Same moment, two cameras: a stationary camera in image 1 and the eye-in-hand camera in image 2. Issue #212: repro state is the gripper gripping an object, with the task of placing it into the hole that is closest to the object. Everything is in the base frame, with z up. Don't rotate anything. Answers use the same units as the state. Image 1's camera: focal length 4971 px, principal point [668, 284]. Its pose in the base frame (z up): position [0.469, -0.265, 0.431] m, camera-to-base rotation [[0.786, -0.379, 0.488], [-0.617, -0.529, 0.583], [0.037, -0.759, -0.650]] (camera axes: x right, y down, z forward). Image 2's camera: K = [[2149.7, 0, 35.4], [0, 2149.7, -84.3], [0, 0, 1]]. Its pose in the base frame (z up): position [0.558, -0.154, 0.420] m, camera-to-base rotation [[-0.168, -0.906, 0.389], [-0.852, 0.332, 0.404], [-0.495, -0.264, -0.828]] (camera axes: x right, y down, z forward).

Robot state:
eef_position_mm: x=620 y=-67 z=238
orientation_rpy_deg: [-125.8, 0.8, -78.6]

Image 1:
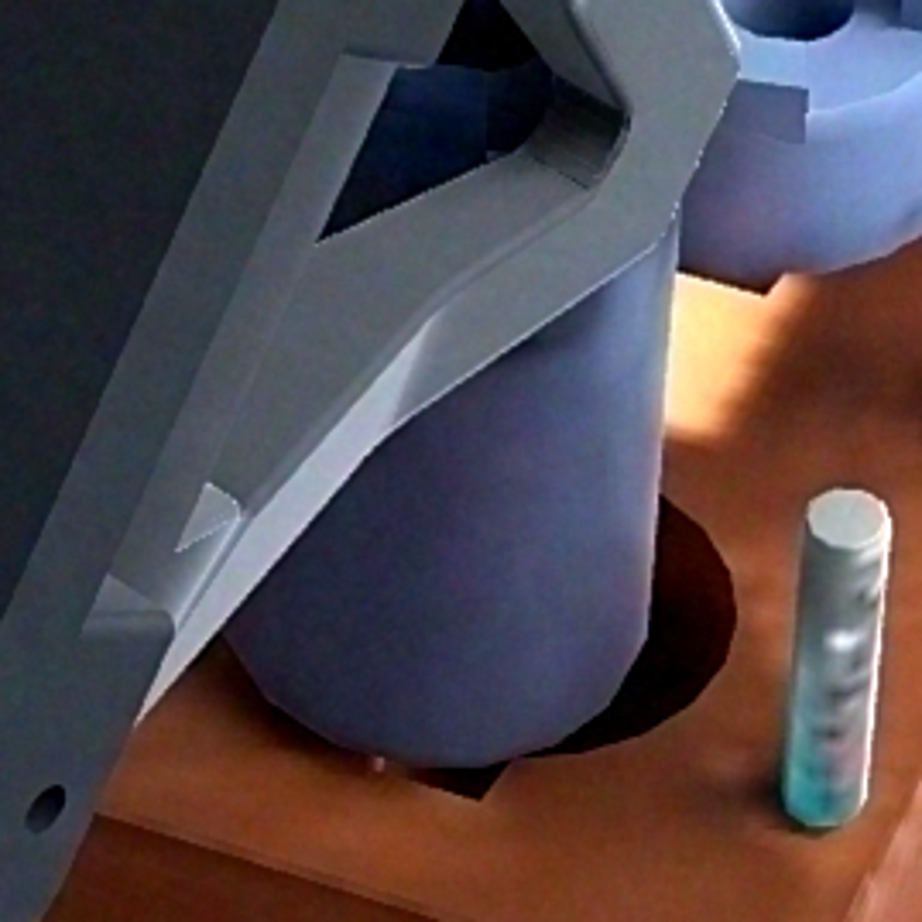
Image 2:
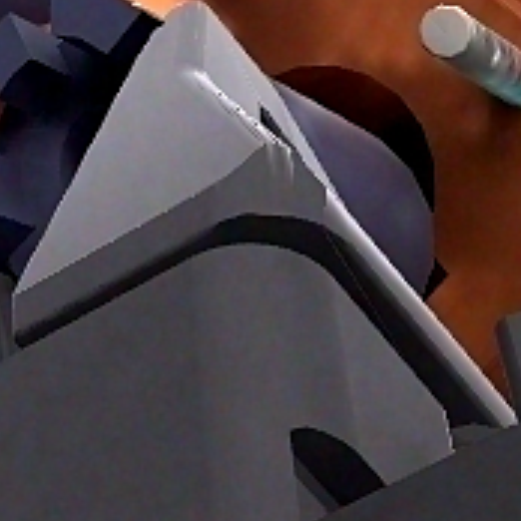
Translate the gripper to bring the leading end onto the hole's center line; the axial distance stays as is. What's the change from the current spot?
x=6 y=-2 z=0
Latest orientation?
[-125.8, 0.8, -78.6]
